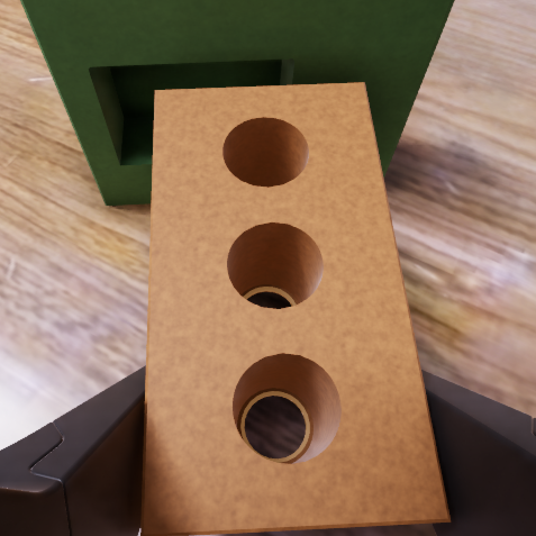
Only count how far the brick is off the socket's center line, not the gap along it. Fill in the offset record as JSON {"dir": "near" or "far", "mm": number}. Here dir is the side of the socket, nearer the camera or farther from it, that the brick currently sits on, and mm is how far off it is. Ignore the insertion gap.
{"dir": "near", "mm": 3.1}
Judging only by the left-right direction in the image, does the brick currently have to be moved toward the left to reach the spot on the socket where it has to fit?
Yes
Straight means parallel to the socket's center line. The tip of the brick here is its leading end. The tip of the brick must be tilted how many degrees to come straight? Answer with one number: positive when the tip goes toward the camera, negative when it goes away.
-5°
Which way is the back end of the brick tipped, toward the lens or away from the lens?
Away from the lens
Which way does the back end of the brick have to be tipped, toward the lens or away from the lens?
Toward the lens
